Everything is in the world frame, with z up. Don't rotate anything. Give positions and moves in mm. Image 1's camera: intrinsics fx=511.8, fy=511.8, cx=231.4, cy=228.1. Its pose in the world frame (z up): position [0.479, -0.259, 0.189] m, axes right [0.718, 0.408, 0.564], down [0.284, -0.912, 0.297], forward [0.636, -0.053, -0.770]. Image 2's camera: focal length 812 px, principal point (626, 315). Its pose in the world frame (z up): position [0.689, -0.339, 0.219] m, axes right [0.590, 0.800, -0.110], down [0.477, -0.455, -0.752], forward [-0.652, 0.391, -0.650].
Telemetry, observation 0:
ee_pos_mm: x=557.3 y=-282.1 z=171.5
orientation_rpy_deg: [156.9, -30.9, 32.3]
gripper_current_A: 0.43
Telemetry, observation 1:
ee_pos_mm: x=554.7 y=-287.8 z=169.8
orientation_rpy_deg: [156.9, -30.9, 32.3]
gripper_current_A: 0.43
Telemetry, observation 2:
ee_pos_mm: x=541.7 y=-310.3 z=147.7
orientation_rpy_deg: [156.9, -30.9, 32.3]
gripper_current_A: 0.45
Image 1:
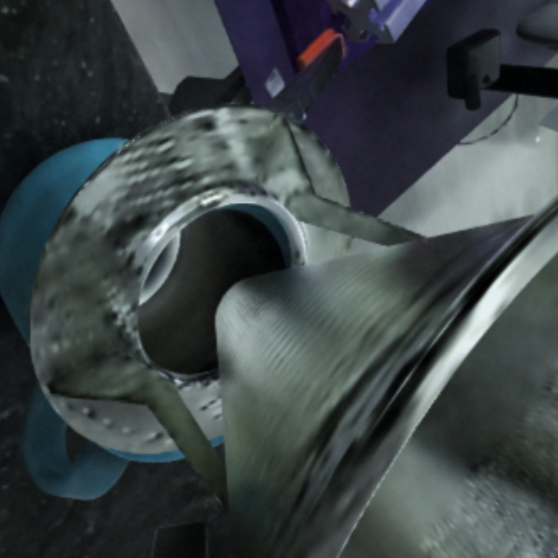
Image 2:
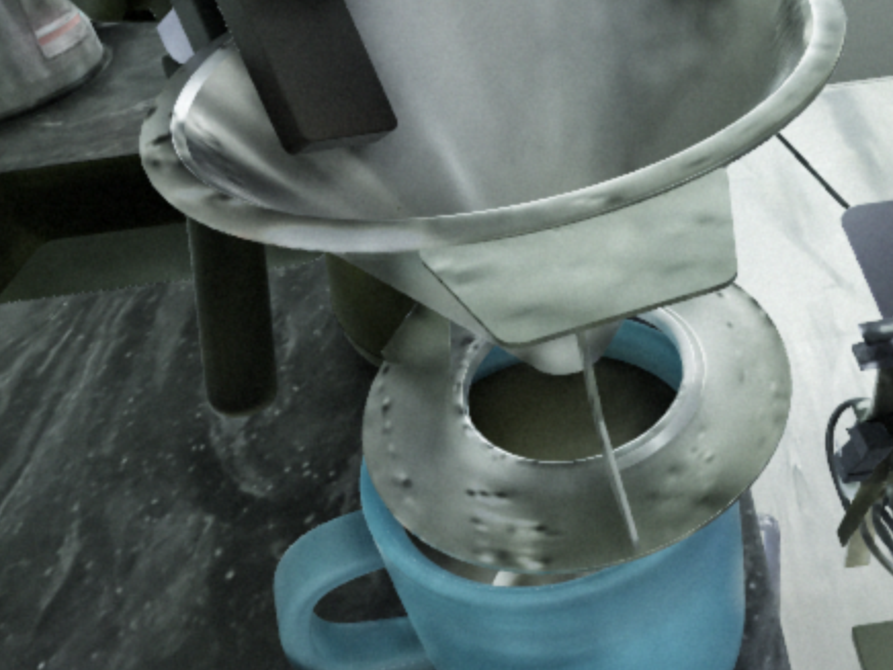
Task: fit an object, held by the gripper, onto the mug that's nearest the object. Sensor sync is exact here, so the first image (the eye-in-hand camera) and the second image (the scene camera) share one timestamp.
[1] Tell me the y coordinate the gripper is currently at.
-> -310.3 mm

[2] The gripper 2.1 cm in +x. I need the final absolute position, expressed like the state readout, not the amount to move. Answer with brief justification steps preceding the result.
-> Now at x=541.7 y=-310.3 z=147.7
Move by x=21.0 y=0.0 z=0.0
x: 541.7 + 21.0 = 562.7
y: -310.3 + 0.0 = -310.3
z: 147.7 + 0.0 = 147.7
Final answer: x=562.7 y=-310.3 z=147.7

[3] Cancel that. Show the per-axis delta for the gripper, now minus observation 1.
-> x=-13.0 y=-22.5 z=-22.1

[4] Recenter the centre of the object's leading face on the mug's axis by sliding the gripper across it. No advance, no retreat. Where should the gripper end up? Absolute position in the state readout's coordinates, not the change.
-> x=548.1 y=-323.3 z=147.7

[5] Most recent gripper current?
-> 0.45 A
